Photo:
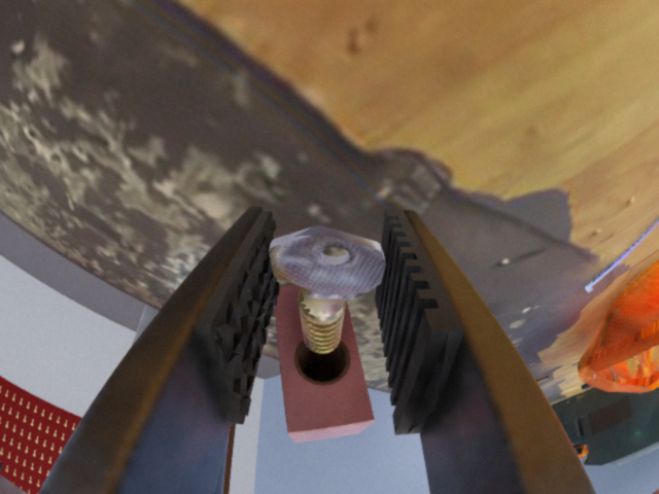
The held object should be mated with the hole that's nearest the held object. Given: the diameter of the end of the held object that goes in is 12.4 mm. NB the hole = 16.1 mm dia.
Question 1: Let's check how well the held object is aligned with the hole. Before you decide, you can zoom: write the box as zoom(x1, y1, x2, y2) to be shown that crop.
zoom(250, 220, 440, 410)
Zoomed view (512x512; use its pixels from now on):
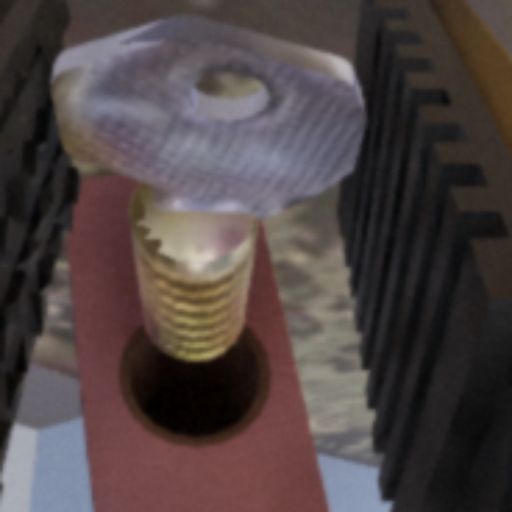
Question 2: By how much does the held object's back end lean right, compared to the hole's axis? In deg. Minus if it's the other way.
-1
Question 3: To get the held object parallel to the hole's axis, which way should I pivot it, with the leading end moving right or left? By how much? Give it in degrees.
left, 1 degree
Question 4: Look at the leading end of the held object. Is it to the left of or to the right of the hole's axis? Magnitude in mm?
left, 1 mm
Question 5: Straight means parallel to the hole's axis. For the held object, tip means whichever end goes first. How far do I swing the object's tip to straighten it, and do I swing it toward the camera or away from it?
3°, toward the camera
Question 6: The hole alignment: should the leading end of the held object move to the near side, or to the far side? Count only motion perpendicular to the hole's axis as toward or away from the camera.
near side
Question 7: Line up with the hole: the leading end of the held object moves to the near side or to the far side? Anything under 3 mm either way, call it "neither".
near side
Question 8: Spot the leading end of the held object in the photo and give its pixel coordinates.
[193, 317]
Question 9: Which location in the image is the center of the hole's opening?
[195, 373]
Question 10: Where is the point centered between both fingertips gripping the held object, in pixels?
[218, 96]
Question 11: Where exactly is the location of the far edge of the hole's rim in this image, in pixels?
[198, 314]
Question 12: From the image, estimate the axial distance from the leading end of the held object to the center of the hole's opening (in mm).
3 mm
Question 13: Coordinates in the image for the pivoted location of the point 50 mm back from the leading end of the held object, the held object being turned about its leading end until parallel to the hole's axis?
[210, 33]
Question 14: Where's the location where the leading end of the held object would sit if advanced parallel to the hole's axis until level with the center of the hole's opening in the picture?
[193, 326]
